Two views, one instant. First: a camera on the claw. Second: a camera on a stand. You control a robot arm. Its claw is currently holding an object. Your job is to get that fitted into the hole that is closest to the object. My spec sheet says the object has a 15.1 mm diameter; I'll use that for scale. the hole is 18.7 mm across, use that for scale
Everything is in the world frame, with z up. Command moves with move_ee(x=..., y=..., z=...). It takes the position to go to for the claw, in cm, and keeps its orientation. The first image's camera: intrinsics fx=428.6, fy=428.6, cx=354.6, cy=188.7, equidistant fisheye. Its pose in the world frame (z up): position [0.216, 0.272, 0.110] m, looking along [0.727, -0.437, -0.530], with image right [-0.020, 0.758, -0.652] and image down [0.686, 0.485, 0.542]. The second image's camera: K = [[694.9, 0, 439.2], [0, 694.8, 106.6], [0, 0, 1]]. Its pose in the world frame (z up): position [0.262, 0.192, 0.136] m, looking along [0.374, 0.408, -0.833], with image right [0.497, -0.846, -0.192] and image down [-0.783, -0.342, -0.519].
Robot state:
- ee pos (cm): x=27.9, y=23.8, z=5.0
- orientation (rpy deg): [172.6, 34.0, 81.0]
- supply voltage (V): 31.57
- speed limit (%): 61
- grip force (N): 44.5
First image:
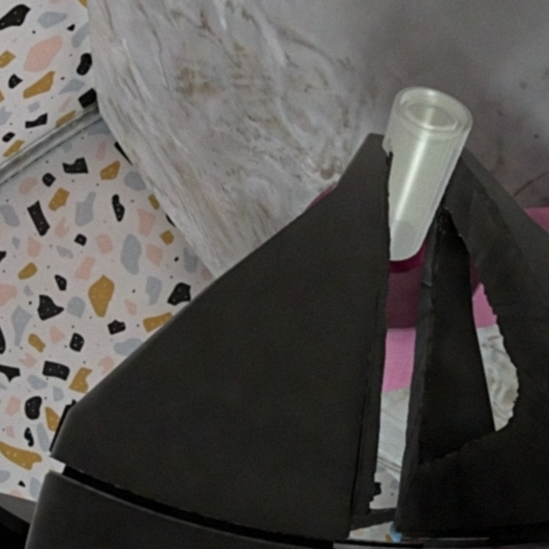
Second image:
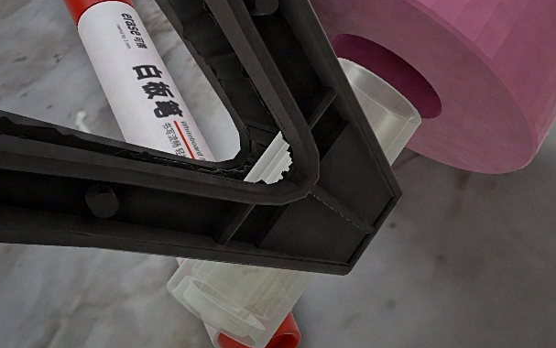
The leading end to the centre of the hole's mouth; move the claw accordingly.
move_ee(x=28.1, y=23.8, z=5.0)
